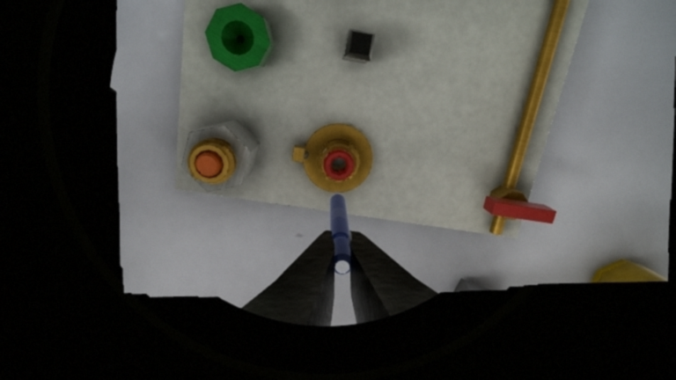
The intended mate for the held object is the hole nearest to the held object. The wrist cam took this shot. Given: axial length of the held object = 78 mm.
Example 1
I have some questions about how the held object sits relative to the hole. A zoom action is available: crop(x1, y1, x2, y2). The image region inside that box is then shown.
crop(280, 140, 380, 240)
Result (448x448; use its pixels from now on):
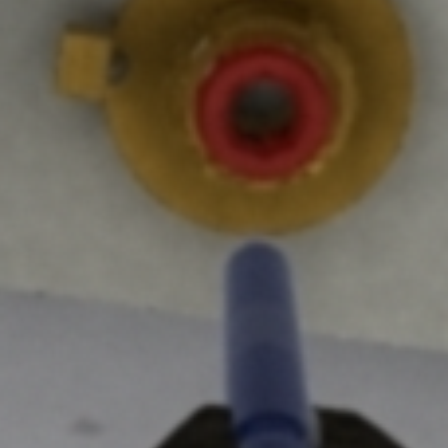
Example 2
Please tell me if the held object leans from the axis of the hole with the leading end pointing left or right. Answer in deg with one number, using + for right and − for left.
0.4
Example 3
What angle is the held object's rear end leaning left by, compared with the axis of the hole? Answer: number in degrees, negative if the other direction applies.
0.4
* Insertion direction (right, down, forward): [-0.03, -0.27, 0.96]
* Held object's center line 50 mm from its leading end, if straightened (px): (272, 405)
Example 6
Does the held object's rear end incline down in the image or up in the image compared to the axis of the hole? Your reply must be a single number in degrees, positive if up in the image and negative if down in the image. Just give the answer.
-1.3
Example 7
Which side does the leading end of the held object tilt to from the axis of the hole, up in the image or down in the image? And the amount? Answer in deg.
Up, 1.3 degrees
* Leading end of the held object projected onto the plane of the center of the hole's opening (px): (249, 187)
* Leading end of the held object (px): (255, 246)
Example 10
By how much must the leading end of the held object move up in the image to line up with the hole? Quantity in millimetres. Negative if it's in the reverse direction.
9.6
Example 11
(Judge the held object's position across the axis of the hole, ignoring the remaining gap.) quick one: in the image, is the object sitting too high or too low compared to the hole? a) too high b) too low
b
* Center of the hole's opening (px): (263, 115)
